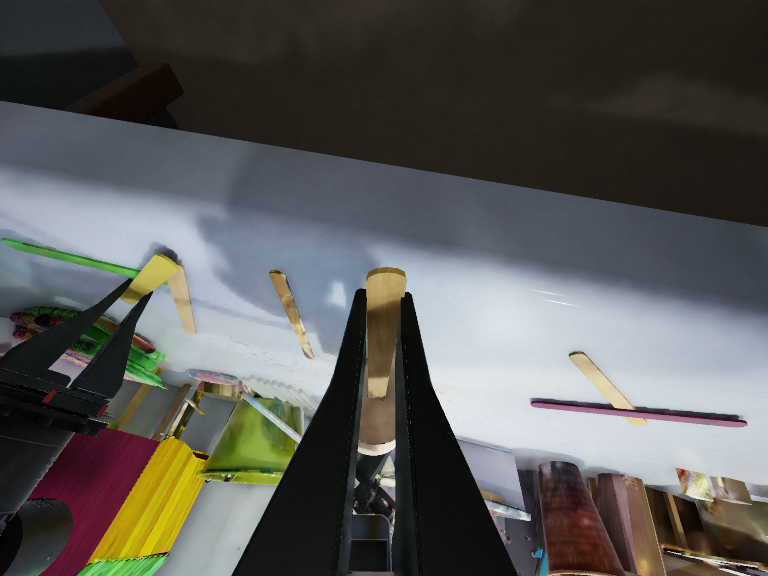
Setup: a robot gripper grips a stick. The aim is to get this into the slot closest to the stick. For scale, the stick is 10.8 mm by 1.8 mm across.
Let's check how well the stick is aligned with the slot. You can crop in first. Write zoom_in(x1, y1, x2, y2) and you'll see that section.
zoom_in(320, 360, 420, 460)
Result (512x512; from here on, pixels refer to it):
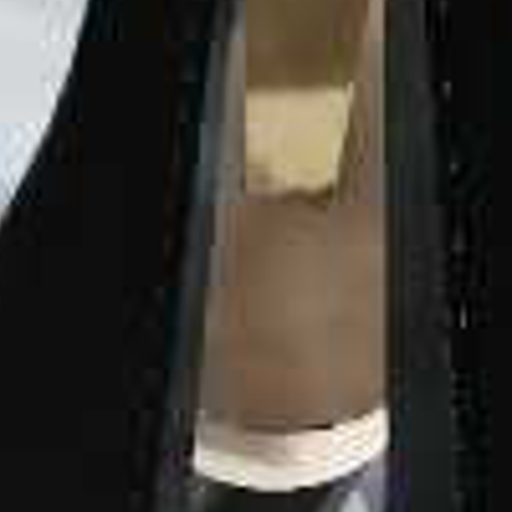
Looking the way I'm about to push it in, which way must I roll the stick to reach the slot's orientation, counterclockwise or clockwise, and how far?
Clockwise, 15°.
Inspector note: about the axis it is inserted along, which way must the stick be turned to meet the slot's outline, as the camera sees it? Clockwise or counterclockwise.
clockwise
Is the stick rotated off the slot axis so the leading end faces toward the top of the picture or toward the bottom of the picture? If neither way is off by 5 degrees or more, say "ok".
ok
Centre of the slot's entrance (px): [287, 189]
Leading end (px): [291, 181]
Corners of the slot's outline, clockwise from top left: [246, 167], [333, 190], [329, 211], [241, 188]
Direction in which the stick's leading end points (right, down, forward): [-0.04, 0.53, 0.84]
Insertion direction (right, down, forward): [-0.05, 0.57, 0.82]
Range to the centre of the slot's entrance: 21.0 cm
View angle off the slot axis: 15 degrees
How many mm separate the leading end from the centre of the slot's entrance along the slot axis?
Unclear when looking along the axis: probably 0 to 17 mm. A side view would settle it.
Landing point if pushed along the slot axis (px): [290, 192]
